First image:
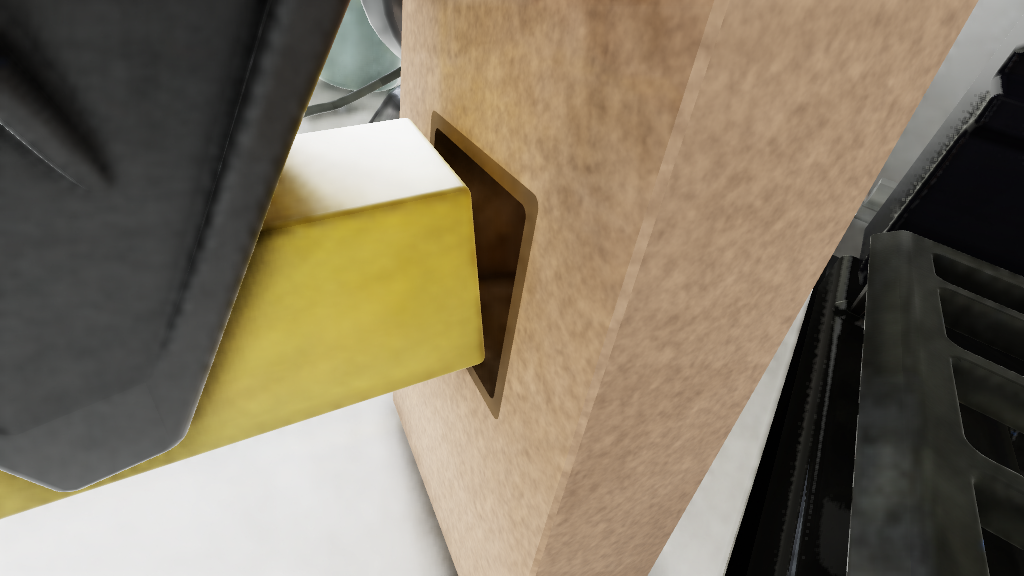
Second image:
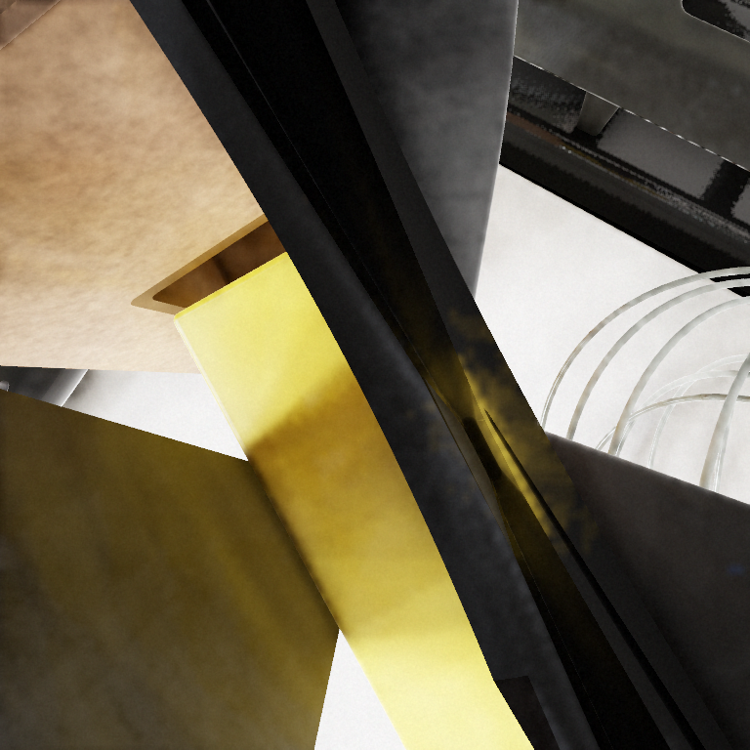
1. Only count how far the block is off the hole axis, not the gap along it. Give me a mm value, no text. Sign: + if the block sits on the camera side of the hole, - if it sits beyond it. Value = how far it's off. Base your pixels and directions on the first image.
2.9
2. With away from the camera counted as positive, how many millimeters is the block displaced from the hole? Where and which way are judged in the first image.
-2.9 mm
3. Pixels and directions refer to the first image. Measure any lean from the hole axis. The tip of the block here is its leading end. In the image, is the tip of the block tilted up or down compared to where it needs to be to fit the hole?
up
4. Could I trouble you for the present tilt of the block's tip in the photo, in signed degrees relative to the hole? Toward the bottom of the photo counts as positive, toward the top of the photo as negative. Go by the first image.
-8°
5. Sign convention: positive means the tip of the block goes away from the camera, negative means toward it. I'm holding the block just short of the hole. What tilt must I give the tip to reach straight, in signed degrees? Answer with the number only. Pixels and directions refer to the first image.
8
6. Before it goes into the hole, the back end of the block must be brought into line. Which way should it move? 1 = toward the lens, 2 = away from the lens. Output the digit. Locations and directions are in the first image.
1
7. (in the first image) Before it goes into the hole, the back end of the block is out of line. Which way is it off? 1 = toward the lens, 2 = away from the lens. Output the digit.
2
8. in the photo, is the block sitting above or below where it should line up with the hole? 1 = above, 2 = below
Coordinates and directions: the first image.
1
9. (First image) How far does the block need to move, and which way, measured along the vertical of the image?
3.5 mm toward the bottom
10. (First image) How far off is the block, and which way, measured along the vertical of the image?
3.5 mm toward the top
